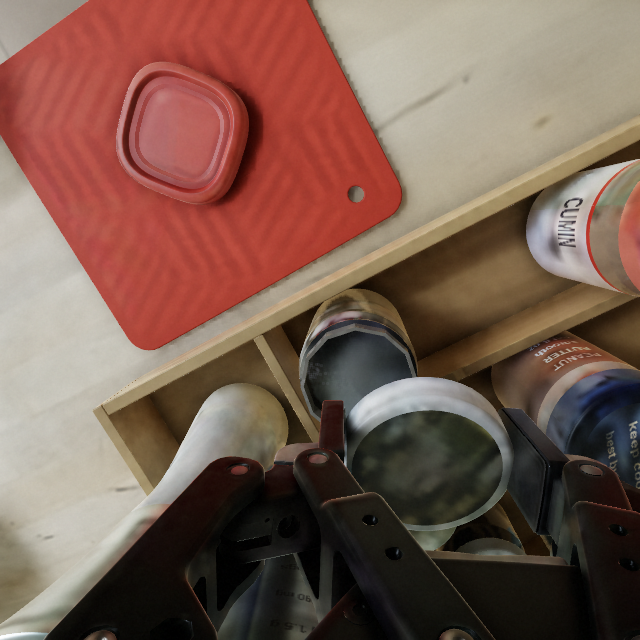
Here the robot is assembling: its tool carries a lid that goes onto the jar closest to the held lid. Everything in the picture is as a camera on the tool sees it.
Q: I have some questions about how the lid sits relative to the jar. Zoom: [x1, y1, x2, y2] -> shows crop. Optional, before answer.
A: [280, 210, 640, 570]
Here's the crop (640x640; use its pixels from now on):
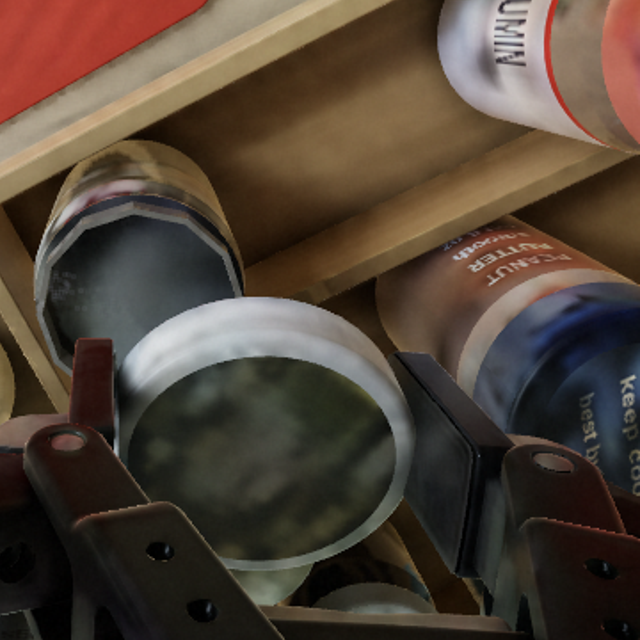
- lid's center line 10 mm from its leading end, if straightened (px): [257, 445]
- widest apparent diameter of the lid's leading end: 293 px
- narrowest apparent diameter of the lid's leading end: 231 px
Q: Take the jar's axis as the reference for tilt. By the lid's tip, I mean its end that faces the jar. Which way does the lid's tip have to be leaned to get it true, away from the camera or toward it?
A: Away
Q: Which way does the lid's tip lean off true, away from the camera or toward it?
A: Toward
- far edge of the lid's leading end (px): [266, 525]
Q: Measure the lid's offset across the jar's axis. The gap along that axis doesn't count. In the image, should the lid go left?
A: Yes
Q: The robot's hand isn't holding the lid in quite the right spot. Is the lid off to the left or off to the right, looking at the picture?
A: It's off to the right.
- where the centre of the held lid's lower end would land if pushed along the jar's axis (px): [225, 339]
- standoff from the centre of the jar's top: 40.8 mm
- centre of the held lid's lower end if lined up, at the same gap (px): [141, 382]
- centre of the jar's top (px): [139, 310]
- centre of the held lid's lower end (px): [249, 419]
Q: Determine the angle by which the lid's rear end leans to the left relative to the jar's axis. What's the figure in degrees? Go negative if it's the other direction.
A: 3
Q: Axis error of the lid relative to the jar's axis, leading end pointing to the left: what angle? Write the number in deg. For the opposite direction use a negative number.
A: -3
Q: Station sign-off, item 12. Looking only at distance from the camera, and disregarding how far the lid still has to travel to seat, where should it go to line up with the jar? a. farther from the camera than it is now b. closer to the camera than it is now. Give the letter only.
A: b
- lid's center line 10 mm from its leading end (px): [257, 457]
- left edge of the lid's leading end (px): [105, 434]
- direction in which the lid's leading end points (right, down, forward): [0.07, -0.43, 0.90]
